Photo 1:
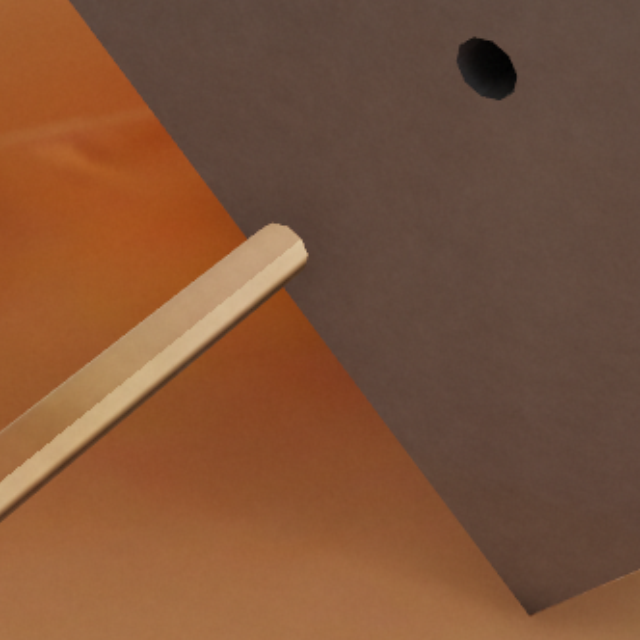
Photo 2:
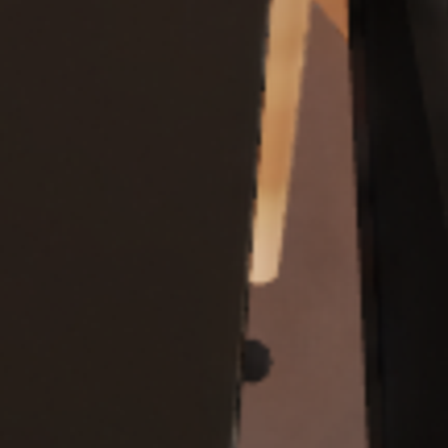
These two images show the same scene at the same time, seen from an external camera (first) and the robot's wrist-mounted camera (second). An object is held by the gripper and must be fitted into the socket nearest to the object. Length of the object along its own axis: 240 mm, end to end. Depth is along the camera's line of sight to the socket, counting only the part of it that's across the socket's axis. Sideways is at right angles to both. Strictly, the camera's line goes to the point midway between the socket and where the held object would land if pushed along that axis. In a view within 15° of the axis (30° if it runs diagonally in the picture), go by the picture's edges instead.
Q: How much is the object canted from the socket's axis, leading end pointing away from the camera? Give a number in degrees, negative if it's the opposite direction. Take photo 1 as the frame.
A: 3.0

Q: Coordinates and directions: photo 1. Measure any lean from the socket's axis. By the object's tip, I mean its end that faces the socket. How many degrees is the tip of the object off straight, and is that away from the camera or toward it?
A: 3.0°, away from the camera

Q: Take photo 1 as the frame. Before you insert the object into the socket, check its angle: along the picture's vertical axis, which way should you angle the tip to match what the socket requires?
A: Up

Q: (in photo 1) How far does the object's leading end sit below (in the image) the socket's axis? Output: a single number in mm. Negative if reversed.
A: 0

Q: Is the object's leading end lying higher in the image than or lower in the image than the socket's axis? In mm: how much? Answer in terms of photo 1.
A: 0 mm

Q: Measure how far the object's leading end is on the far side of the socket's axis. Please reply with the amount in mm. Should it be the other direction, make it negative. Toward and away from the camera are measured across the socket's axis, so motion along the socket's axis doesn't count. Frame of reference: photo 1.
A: 0
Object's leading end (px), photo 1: [282, 249]
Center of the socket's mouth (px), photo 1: [486, 68]
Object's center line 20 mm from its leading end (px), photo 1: [94, 400]
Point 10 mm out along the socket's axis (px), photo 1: [409, 135]
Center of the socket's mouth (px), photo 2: [248, 360]
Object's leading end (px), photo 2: [260, 264]
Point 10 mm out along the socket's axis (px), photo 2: [253, 325]
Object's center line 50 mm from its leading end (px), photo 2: [278, 53]
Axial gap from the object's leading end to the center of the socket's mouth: 25 mm
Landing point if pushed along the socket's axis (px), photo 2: [249, 357]
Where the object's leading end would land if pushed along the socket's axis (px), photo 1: [486, 72]
